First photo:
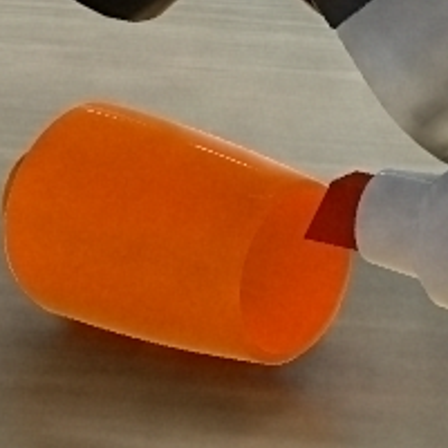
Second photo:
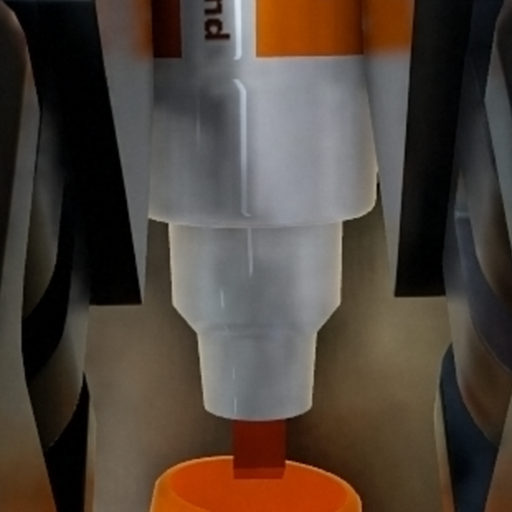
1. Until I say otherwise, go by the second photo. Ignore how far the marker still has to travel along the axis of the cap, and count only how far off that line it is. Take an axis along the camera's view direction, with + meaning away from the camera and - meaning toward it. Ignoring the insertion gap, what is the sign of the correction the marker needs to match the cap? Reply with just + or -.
+

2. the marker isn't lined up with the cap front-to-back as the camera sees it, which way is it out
forward, toward the camera

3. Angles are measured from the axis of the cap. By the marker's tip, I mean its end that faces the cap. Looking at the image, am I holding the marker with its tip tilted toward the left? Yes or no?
No
